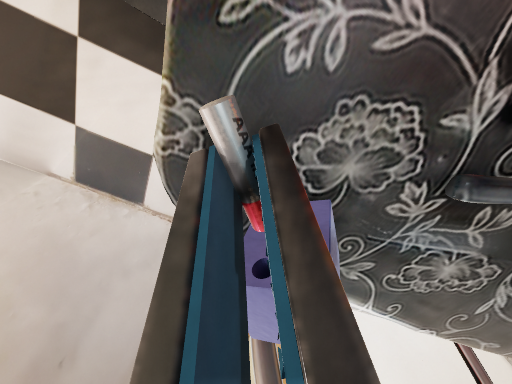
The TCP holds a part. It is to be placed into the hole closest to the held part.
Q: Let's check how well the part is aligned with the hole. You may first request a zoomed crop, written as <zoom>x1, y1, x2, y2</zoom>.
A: <zoom>170, 140, 360, 330</zoom>
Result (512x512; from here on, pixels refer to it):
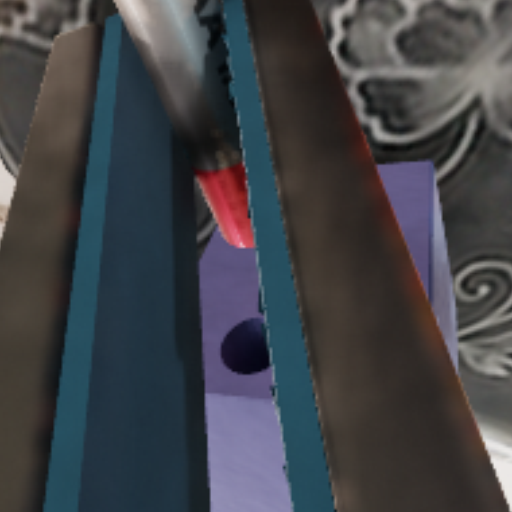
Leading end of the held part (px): (261, 228)
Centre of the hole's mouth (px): (253, 344)
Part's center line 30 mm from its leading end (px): (178, 27)
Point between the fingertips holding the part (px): (199, 65)
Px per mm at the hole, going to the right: 6.4
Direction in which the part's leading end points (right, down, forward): [0.33, 0.81, 0.48]
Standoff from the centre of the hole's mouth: 21.9 mm
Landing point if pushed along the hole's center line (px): (299, 338)
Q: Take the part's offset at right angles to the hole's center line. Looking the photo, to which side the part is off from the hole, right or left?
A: Right
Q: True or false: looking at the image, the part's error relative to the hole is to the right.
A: True
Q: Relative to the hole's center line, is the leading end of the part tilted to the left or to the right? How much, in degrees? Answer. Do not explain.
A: Right, 3 degrees
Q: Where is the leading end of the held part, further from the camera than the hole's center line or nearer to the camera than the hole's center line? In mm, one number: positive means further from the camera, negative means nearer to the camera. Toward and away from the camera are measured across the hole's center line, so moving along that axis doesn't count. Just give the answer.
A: -2.3
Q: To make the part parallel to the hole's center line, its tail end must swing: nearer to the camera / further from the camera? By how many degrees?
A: Further, 2 degrees
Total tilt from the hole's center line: 3 degrees
